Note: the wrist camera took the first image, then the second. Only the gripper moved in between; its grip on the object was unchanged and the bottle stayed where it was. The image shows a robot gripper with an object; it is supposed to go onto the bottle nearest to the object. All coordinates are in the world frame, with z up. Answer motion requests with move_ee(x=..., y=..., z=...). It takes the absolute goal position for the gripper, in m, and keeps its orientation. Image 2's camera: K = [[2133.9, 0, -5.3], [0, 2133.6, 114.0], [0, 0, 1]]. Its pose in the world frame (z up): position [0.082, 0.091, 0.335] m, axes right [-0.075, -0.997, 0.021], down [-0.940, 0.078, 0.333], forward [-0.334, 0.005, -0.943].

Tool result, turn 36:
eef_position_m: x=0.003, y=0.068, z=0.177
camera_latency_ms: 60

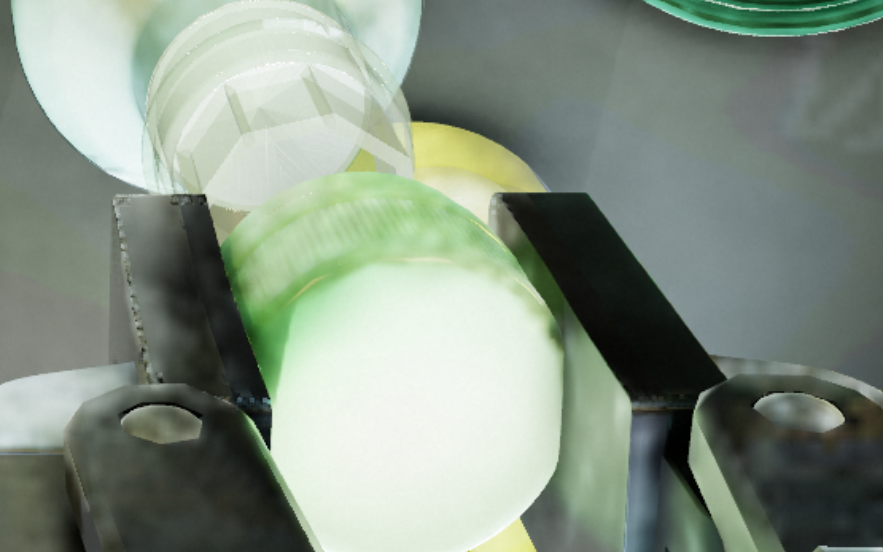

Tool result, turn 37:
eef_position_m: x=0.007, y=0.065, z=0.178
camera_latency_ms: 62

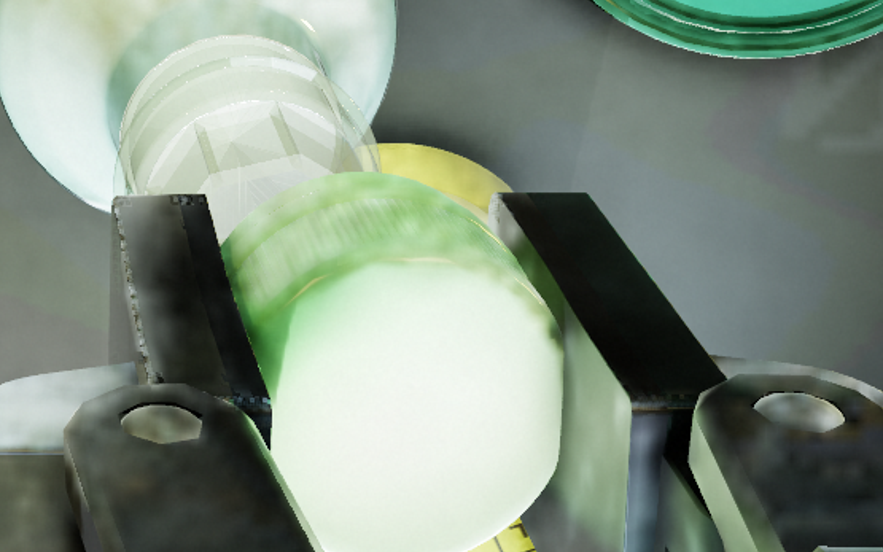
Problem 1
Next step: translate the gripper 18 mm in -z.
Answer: move_ee(x=0.007, y=0.065, z=0.160)
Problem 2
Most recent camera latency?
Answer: 62 ms
